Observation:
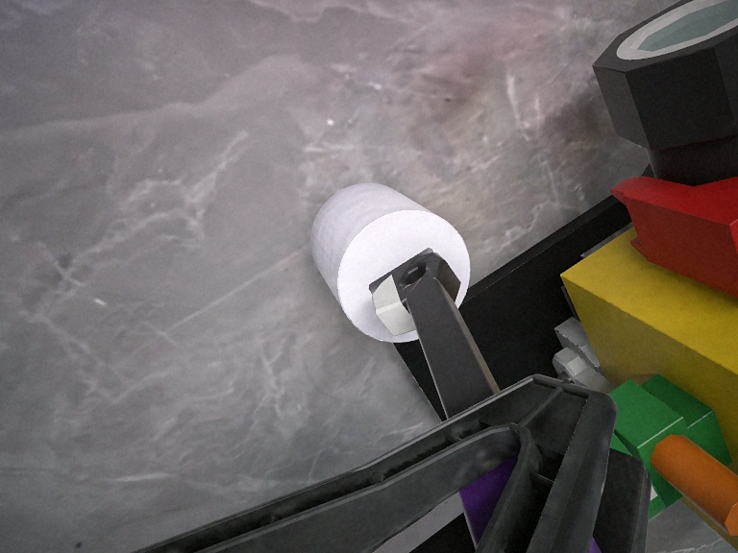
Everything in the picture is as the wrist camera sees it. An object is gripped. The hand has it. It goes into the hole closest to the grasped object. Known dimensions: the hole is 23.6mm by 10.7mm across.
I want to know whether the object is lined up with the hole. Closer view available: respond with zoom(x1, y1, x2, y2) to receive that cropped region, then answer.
zoom(290, 90, 660, 460)
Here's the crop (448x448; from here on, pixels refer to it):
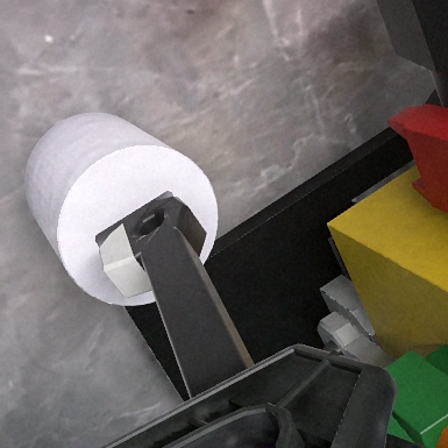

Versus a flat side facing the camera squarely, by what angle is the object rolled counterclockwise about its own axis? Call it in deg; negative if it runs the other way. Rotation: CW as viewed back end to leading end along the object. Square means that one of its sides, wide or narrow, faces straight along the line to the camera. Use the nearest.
13

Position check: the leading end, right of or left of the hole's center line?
Left

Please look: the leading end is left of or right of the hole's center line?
Left

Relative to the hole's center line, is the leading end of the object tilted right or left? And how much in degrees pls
9 degrees right

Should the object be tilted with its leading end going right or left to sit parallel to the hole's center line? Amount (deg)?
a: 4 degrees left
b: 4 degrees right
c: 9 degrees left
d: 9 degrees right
c

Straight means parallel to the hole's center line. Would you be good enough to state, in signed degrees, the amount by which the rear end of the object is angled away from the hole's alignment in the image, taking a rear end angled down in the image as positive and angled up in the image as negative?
+5°

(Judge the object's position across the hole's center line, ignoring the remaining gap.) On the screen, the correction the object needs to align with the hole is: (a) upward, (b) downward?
(b) downward

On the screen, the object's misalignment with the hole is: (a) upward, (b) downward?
(a) upward

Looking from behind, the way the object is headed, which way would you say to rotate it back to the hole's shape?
Clockwise.

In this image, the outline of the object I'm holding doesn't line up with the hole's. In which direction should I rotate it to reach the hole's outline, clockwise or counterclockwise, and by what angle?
Clockwise, 7°.

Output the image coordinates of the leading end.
[146, 227]

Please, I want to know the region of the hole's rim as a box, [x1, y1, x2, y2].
[92, 188, 187, 268]

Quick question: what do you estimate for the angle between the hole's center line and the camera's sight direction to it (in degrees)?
27

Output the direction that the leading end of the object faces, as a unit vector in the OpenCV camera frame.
[-0.10, -0.41, 0.91]

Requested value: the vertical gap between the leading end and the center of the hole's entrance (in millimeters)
17

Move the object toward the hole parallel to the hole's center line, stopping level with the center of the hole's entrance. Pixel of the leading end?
[125, 206]

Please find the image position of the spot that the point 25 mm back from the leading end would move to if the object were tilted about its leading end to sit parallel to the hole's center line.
[186, 266]
